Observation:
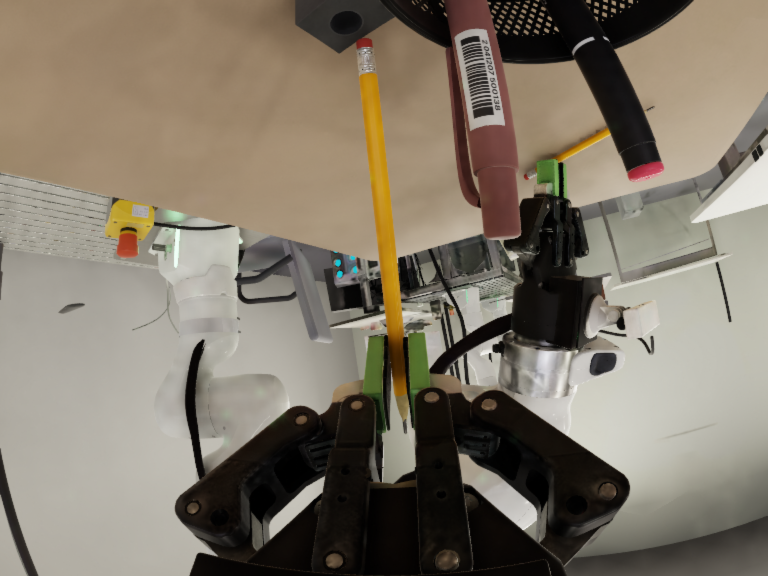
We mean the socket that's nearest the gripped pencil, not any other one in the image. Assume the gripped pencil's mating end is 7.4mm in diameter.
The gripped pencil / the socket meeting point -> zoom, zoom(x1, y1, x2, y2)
zoom(300, 0, 440, 140)
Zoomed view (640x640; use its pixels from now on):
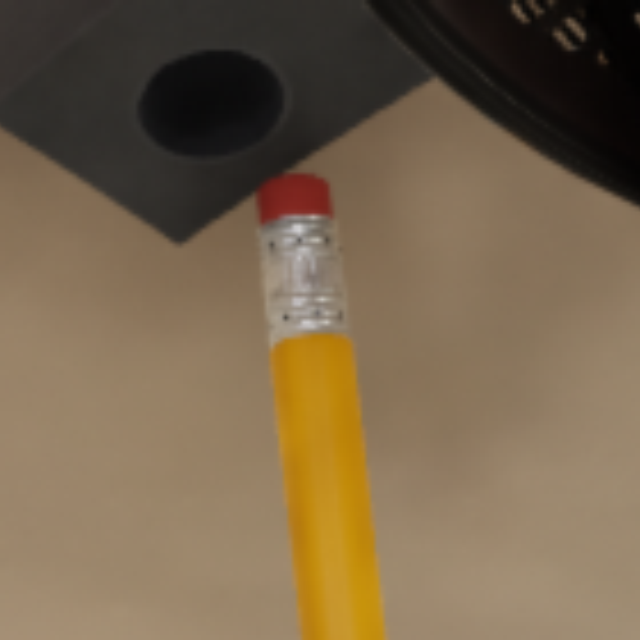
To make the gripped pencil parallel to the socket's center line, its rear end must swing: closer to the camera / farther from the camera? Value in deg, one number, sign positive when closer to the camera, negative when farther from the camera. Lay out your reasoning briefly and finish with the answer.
If it were straight, the gripped pencil would be seen about 40° from end-on
It's seen about 66° from end-on
Its rear end leans 66 - 40 = 26° farther from the camera, so its leading end points closer to the camera
Answer: 26
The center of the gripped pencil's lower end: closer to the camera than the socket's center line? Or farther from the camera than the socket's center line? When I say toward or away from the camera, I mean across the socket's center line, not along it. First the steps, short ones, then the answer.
Leading end at (292, 186), socket at (211, 105)
Gap along the axis ≈ 3.1 mm
Pushed straight in, it lands at (288, 166)
Its miss has a component of 73.1 px farther from the camera
Scale that way ≈ 8.04 px/mm
Offset = 73.1 / 8.04 = 9.1 mm
Answer: Farther
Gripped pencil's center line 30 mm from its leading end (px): (326, 482)
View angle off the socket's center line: 37°
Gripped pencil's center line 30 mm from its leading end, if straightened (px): (337, 411)
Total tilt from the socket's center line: 25°
